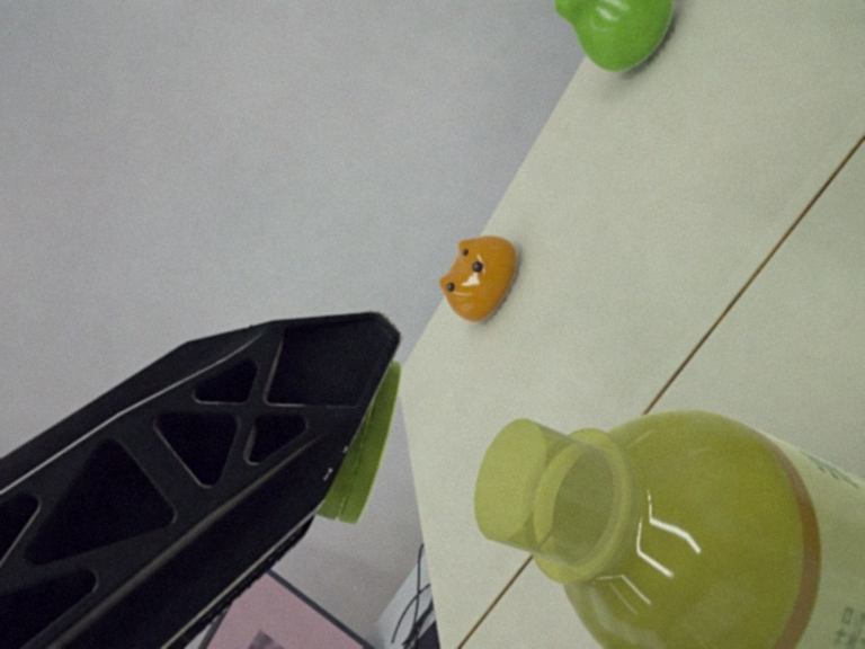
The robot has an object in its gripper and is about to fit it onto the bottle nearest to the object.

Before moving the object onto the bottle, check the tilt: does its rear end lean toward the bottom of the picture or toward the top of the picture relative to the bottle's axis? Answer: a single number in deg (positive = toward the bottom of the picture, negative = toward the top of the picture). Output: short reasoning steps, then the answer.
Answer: Leading end at (378, 441)
10 mm back along its center line: (324, 426)
If it were straight, that would be at (327, 422)
The difference has a component of 4.6 px toward the bottom of the picture
At about 5.85 px/mm, that's 4.6 / 5.85 = 0.8 mm
Its rear end leans asin(0.8 / 10) = 5° that way, so its leading end points toward the top of the picture
=> 5
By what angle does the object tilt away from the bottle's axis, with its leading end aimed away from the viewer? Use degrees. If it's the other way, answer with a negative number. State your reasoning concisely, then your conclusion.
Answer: Leading end at (378, 441)
10 mm back along its center line: (324, 426)
If it were straight, that would be at (327, 422)
The difference has a component of 2.5 px away from the viewer
At about 1.19 px/mm, that's 2.5 / 1.19 = 2.1 mm
Its rear end leans asin(2.1 / 10) = 12° that way, so its leading end points toward the viewer
=> -12
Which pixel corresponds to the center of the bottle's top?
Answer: (507, 477)
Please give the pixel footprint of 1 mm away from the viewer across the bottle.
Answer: 2.7
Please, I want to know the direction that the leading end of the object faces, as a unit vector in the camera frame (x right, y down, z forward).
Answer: [0.95, 0.29, 0.13]
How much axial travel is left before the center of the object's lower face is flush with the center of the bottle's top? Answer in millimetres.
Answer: 27.1 mm
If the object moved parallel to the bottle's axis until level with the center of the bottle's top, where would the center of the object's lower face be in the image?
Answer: (504, 485)
